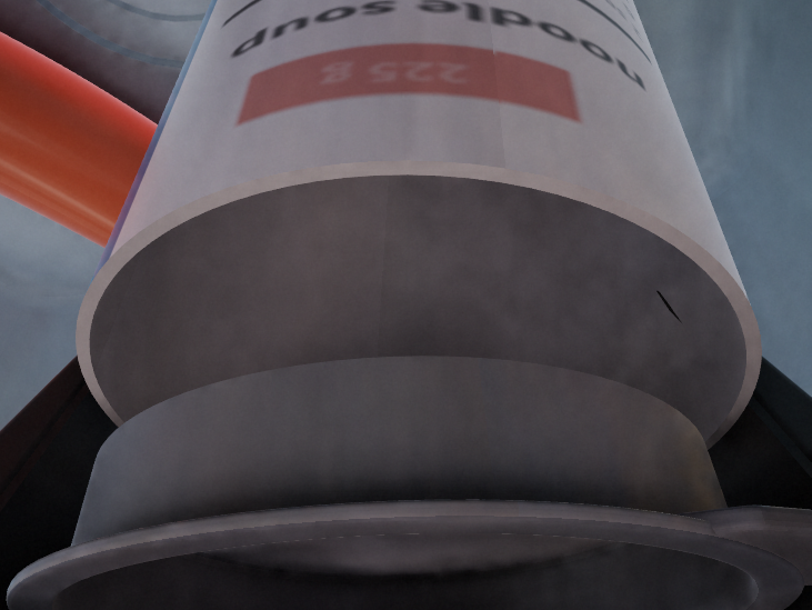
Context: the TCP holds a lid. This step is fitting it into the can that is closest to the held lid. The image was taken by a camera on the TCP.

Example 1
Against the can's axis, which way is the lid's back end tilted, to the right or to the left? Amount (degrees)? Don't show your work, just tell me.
4° right
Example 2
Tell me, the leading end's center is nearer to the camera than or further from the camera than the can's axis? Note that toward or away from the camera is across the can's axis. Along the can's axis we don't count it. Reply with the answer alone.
further
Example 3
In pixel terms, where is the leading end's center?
x=399, y=500
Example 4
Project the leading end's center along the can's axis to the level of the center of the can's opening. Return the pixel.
x=401, y=453
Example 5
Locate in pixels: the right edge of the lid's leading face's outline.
x=687, y=493
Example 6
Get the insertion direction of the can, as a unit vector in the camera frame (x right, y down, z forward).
[0.05, -0.77, 0.64]
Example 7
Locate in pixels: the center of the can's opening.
x=409, y=412
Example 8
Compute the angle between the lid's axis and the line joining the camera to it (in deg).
72
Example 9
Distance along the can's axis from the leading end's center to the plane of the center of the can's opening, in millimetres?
5 mm
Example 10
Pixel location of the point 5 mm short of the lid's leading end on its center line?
x=401, y=551
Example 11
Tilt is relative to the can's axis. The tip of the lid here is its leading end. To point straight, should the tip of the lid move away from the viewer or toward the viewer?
away
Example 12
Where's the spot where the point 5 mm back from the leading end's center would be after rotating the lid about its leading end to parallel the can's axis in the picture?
x=398, y=549
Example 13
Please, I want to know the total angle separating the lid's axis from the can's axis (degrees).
5
